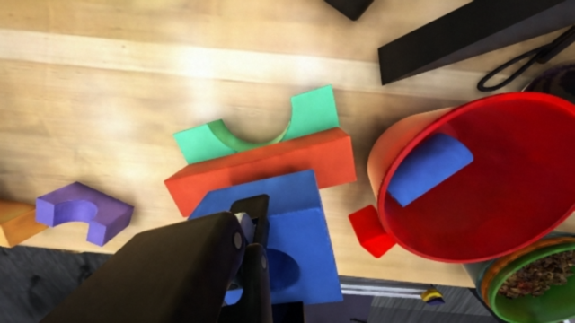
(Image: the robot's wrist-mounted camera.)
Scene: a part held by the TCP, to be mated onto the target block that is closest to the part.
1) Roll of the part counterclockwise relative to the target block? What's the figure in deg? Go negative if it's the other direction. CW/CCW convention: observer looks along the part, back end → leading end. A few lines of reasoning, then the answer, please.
Across its leading end, its midline runs from [228, 229] to [324, 212]
Matched to the target block, that would run from [228, 229] to [324, 212]
So it's rolled about 0°
So: 0

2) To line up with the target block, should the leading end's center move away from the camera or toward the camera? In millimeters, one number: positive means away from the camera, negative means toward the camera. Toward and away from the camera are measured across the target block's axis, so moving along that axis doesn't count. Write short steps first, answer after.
Leading end at [274, 221], target block at [257, 182]
Gap along the axis ≈ 14.4 mm
Pushed straight on, it lands at [276, 209]
Its miss has a component of 22.5 px away from the camera
Scale that way ≈ 1.07 px/mm
Offset = 22.5 / 1.07 = 21.0 mm
So: -21.0

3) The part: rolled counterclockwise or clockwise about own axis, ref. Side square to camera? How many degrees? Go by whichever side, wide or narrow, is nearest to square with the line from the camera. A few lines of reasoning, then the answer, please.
Across its leading end, its midline runs from [228, 229] to [324, 212]
Square to the camera, that would run from [224, 214] to [323, 228]
So it's rolled about 24° counterclockwise
So: 24° counterclockwise

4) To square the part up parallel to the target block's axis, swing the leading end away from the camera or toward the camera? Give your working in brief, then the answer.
If it were straight, the part would be seen about 40° from end-on
It's seen about 44° from end-on
Its back end leans 44 - 40 = 4° away from the camera, so its leading end points toward the camera
So: Away
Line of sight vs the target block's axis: 29°
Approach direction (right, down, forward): [0.03, -0.35, 0.94]
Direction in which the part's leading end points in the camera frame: [0.05, -0.43, 0.90]
